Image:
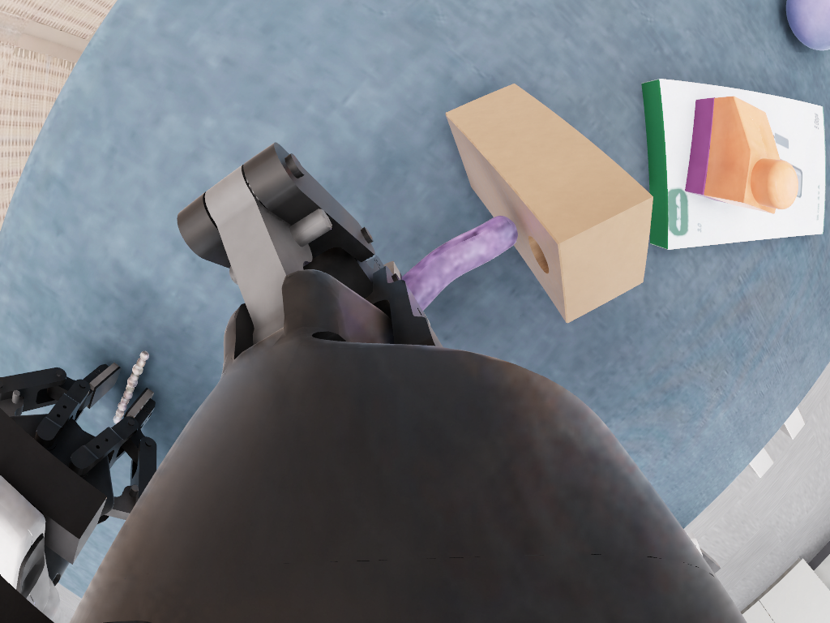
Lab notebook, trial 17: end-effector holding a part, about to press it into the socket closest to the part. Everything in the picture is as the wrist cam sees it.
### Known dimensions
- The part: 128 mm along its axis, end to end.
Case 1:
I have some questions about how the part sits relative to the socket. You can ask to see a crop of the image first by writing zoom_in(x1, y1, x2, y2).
zoom_in(380, 120, 560, 300)
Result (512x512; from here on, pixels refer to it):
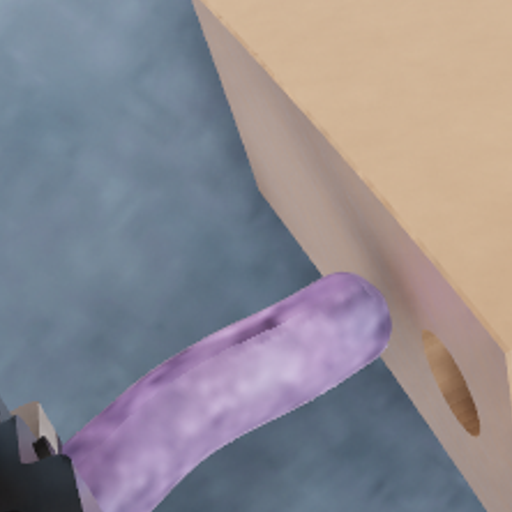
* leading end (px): (381, 301)
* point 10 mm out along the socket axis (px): (391, 412)
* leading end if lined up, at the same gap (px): (436, 390)

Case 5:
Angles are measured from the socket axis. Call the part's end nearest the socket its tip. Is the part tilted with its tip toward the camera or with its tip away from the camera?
It's tilted 10.6° with its tip away from the camera.

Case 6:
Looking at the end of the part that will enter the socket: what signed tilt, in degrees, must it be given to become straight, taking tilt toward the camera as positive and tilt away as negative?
10.6°
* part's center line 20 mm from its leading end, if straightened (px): (264, 359)
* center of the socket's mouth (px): (450, 383)
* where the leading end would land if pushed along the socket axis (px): (395, 294)
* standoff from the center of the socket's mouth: 2.5 mm

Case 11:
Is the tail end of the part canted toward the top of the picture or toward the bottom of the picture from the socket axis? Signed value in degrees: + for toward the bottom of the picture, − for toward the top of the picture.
3.9

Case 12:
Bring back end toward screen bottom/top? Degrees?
Toward screen top, 3.9°

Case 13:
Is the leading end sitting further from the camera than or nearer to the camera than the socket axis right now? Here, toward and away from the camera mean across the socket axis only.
further
